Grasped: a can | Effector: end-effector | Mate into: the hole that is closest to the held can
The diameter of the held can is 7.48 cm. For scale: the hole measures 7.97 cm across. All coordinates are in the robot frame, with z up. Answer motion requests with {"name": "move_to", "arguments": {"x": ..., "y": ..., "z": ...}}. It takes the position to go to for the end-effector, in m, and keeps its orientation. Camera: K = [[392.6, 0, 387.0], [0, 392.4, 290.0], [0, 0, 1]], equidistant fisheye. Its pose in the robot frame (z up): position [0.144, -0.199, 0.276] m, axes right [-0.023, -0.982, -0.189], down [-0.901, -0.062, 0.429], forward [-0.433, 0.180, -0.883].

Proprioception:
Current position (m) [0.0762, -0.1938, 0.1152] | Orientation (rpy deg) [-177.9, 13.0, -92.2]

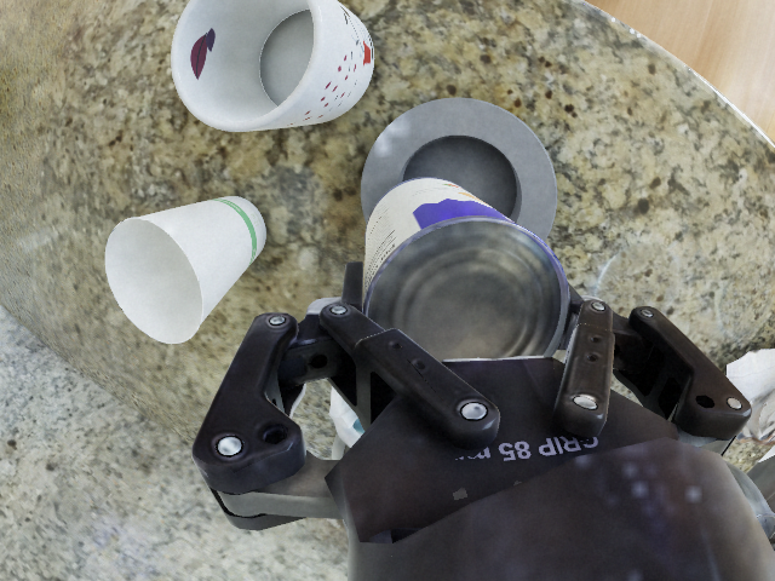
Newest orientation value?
[-177.9, 13.0, -92.2]
